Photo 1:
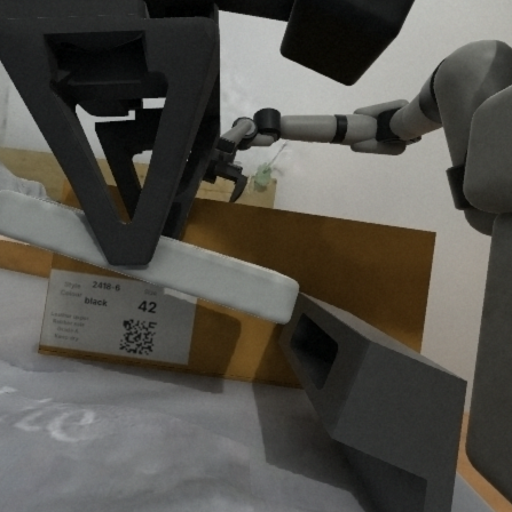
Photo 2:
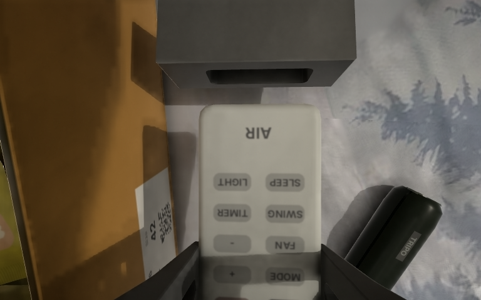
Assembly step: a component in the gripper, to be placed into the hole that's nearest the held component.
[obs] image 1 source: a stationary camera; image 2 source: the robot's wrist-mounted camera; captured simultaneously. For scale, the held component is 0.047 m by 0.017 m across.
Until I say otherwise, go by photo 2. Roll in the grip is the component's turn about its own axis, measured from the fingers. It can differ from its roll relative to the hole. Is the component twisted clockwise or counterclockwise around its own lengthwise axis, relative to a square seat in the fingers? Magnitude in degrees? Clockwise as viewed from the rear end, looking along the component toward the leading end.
2° counterclockwise

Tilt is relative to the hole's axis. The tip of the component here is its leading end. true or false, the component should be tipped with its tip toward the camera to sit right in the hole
false

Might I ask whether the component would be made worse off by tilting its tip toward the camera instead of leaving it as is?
Yes

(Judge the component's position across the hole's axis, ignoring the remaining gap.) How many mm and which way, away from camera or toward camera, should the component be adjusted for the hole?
15.4 mm away from the camera.

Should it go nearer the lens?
No

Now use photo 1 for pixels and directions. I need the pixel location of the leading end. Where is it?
[283, 295]

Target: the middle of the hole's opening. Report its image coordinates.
[309, 344]

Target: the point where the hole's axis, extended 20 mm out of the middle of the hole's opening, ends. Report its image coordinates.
[267, 326]

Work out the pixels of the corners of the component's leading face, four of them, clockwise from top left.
[279, 272], [303, 284], [290, 326], [269, 303]

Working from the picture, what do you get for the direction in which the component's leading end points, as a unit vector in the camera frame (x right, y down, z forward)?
[0.95, 0.30, -0.02]

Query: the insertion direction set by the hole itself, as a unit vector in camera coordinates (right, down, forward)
[0.92, 0.39, -0.02]

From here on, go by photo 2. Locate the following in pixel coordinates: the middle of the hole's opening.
[258, 77]

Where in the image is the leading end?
[258, 106]

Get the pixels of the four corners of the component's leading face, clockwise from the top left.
[201, 103], [317, 101], [309, 108], [210, 110]

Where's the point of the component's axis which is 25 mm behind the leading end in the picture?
[258, 167]

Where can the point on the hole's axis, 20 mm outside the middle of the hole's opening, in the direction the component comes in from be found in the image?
[258, 118]

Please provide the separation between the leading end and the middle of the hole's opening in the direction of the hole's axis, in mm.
18.4

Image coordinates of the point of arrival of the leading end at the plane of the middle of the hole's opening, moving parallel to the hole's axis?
[258, 62]

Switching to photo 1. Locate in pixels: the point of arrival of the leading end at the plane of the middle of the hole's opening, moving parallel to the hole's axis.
[323, 311]
